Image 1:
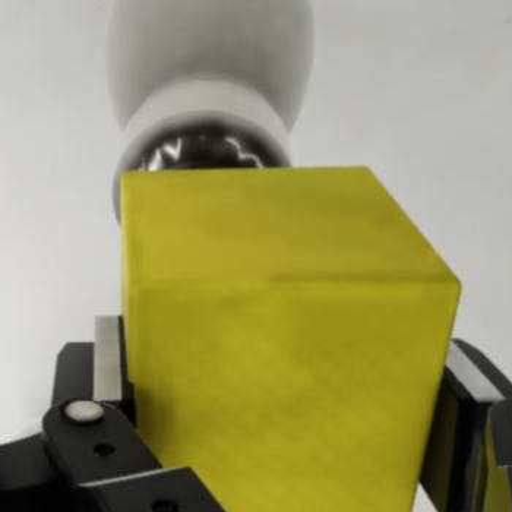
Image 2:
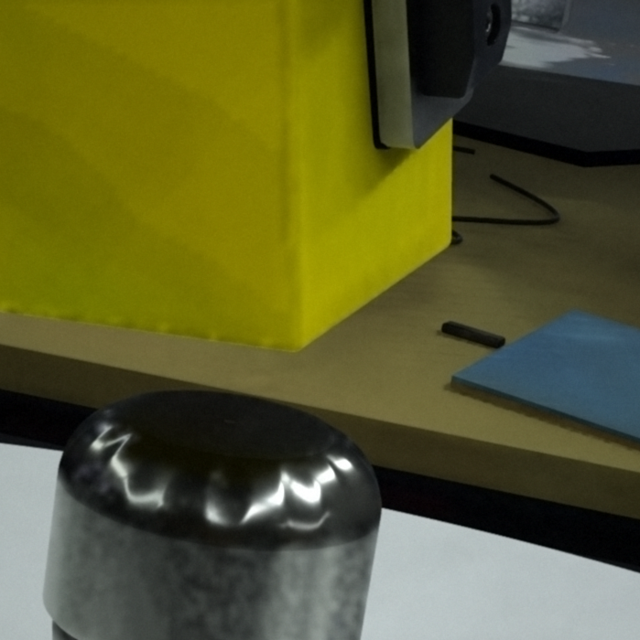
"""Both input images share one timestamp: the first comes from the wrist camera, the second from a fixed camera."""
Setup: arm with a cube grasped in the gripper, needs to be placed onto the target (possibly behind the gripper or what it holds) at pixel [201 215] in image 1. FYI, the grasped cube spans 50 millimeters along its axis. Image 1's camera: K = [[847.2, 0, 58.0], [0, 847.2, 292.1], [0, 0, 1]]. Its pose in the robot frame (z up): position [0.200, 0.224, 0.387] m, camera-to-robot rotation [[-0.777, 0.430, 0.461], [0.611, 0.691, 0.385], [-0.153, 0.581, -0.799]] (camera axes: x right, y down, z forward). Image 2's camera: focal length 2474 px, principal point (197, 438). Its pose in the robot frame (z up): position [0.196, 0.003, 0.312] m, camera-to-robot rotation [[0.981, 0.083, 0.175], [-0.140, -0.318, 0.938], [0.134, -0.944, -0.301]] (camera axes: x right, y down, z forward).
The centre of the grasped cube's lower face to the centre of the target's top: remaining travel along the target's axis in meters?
0.0171 m
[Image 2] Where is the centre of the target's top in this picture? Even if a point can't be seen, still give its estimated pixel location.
(230, 421)
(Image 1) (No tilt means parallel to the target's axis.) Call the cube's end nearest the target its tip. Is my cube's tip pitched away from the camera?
Yes.
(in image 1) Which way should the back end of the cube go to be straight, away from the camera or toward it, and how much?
Away from the camera, 6.8 degrees.
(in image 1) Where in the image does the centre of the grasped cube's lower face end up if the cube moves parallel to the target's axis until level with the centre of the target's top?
(235, 233)
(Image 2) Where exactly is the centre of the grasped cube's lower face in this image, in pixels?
(209, 277)
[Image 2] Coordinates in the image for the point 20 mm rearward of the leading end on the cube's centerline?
(204, 128)
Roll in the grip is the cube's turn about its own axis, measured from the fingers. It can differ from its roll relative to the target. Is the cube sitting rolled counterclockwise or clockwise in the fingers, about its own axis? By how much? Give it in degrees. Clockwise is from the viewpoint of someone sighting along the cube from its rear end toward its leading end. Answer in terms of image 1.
0.4 degrees clockwise
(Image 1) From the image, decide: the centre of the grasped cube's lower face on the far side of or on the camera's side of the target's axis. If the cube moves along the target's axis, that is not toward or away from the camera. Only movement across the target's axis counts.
far side
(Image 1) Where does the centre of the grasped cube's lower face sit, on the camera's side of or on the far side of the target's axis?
far side
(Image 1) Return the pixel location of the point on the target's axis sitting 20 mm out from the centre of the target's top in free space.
(199, 264)
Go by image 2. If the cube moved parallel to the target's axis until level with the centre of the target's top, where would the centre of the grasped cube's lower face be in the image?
(191, 400)
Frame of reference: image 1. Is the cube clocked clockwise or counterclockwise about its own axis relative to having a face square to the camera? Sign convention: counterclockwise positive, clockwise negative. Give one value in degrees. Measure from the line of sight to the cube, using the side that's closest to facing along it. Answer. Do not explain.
-18.7
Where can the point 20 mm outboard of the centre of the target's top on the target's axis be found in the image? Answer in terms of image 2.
(251, 274)
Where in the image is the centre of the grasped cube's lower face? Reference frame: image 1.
(236, 275)
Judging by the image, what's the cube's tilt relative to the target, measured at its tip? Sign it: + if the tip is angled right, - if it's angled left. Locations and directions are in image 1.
-7.2°
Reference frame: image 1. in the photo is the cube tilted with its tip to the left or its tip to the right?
left
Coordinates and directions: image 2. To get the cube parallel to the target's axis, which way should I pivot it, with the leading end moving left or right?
left
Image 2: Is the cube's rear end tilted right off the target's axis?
no
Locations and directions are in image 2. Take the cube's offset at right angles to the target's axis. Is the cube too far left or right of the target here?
left
